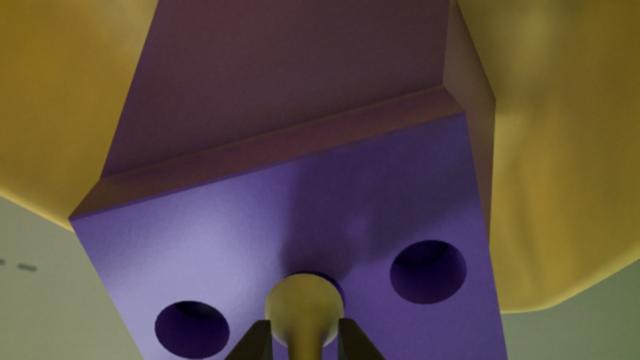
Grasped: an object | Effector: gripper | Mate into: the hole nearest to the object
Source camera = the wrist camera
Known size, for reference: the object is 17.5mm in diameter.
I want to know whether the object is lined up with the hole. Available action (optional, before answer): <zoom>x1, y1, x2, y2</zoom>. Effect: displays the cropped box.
<zoom>190, 130, 420, 360</zoom>
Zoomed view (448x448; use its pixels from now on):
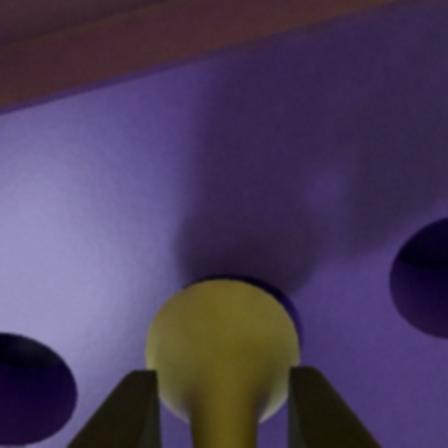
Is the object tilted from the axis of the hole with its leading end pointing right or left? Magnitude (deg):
0.2° right
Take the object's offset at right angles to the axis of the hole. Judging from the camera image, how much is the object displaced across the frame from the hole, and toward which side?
0.9 mm toward the left
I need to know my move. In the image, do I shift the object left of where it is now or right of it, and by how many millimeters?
Right of it, 0.9 mm
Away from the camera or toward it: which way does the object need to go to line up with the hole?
away
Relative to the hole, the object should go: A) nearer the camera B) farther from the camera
B
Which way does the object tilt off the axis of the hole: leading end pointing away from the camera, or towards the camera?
Away
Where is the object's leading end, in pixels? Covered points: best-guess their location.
(222, 343)
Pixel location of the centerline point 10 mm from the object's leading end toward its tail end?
(222, 398)
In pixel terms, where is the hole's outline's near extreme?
(229, 273)
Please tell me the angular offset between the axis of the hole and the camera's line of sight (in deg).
37.5
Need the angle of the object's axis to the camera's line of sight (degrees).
35.2
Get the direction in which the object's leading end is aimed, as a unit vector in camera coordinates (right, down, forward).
[-0.02, -0.38, 0.93]
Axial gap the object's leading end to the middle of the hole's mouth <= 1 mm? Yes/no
No
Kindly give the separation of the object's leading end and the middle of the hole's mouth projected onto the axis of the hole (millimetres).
8.6
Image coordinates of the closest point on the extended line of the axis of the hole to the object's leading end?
(230, 381)
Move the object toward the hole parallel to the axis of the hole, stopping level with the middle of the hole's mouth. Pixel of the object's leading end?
(222, 298)
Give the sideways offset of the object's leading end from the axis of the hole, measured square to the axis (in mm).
5.7
